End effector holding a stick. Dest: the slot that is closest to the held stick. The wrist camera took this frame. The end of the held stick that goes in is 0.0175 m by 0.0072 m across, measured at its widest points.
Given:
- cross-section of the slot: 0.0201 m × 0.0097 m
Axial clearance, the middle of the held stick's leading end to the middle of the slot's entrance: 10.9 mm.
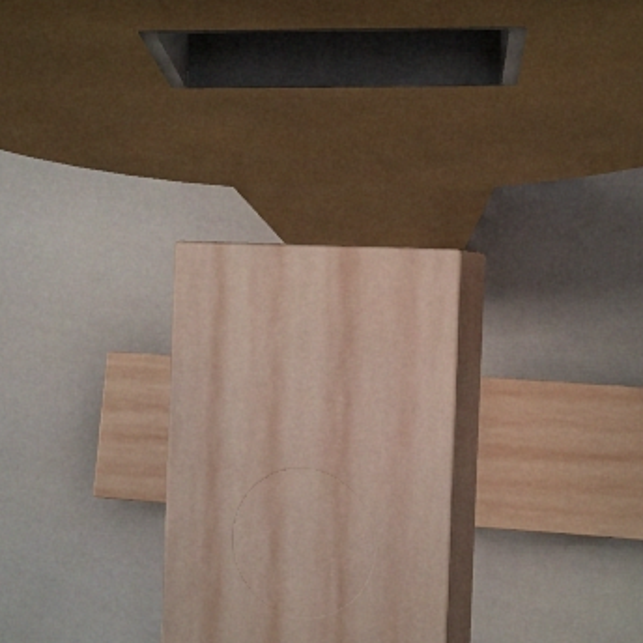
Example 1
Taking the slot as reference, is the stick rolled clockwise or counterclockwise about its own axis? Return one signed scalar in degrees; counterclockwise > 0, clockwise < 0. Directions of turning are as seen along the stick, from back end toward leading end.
12
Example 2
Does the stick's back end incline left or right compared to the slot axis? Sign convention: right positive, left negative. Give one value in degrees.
-1
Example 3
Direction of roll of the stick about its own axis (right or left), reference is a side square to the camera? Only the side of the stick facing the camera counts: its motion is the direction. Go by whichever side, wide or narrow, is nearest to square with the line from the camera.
left
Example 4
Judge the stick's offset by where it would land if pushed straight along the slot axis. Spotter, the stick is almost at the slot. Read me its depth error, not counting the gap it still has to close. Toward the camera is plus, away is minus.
-2.1 mm
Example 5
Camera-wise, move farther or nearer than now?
Nearer
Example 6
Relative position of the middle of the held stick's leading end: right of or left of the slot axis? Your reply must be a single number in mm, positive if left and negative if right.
0.1
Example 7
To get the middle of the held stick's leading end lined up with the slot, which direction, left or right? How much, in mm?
0.1 mm right
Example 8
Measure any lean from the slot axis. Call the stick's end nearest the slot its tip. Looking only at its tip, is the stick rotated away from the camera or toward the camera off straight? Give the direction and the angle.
Toward the camera, 10°
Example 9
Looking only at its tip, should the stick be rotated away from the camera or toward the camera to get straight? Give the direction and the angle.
Away from the camera, 10°
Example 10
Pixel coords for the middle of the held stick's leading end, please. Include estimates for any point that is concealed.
[331, 245]
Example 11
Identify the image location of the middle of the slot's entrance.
[336, 59]
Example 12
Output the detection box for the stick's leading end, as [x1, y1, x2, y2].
[173, 239, 486, 252]
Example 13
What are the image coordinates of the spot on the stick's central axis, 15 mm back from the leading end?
[321, 494]
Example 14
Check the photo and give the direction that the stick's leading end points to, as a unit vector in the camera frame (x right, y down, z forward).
[0.04, -1.00, -0.02]
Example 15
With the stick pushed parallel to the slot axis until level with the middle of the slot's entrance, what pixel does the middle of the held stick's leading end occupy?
[334, 71]
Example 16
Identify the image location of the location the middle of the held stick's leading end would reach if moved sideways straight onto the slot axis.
[333, 238]
